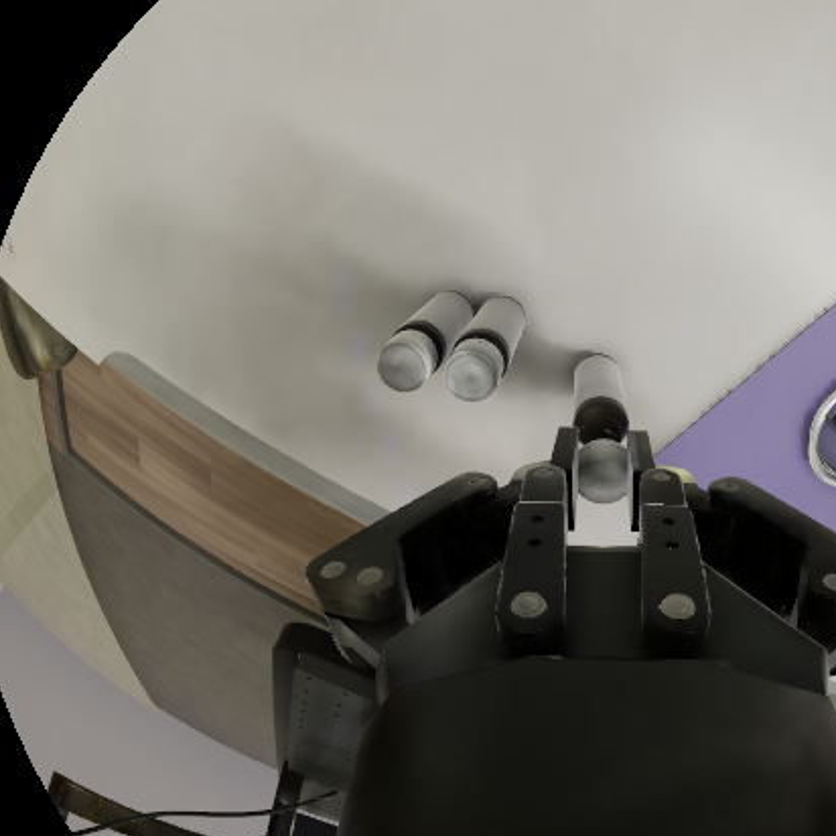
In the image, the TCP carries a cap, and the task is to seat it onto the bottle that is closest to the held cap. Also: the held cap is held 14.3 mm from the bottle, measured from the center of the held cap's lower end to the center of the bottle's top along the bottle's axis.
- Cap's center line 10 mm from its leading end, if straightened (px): [604, 476]
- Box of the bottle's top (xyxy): [582, 420, 621, 454]
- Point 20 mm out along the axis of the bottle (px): [604, 465]
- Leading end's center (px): [603, 461]
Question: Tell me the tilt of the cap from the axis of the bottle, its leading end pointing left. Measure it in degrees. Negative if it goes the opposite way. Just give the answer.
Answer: -3
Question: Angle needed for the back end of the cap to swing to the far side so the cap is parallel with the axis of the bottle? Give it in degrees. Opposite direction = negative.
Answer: -2
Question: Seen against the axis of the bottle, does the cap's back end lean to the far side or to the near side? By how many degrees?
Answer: 2° to the far side
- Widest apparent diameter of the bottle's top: 39 px
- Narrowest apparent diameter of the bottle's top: 33 px
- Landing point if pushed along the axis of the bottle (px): [602, 441]
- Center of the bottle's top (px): [602, 437]
